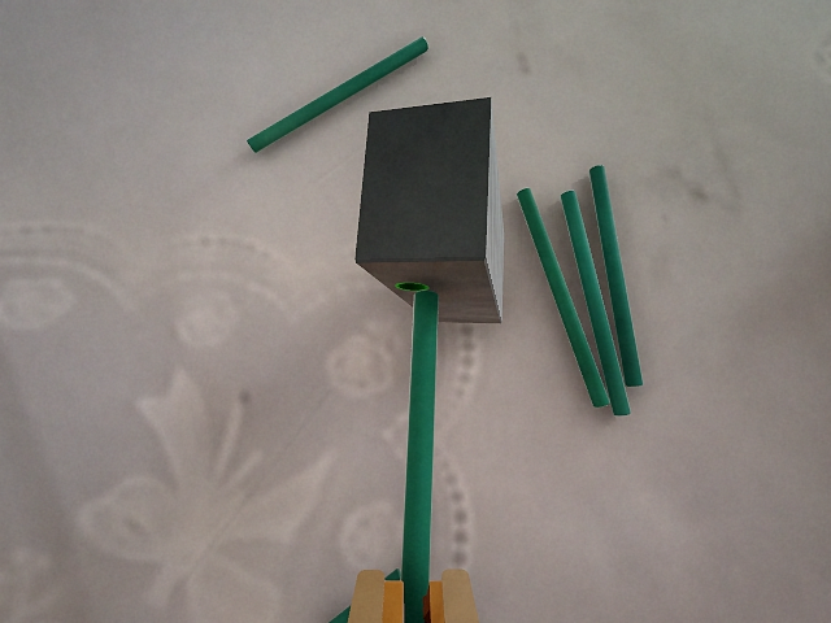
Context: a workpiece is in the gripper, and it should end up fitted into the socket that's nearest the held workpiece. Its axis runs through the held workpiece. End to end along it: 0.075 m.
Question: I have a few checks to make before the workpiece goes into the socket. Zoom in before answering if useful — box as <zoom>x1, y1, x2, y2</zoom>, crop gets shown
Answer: <zoom>300, 230, 520, 450</zoom>
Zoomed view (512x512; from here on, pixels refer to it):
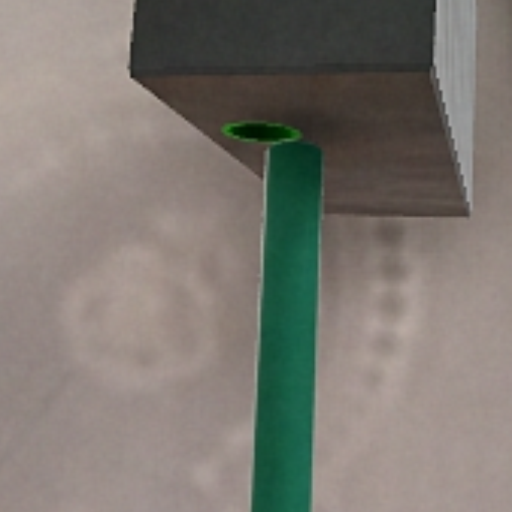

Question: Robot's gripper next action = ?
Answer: Tilt the workpiece's back end 3.1° away from the camera, pivoting on its leading end. Shift the workpiece 3.1 mm left and 2.9 mm away from the camera. Then push it straight in.

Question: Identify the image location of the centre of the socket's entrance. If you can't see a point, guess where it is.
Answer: x=261, y=132

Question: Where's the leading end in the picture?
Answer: x=295, y=147

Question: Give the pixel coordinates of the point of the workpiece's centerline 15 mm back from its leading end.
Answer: x=288, y=317

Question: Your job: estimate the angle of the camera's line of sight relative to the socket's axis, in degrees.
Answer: 76.0

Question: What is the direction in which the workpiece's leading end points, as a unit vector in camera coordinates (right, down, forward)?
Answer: [0.04, -0.97, 0.23]

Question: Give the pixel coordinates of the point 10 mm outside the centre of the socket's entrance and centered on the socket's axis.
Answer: x=254, y=240

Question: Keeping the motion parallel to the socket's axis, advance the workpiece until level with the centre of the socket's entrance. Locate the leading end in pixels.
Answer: x=296, y=127

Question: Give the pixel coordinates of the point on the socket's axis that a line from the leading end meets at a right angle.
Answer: x=260, y=152
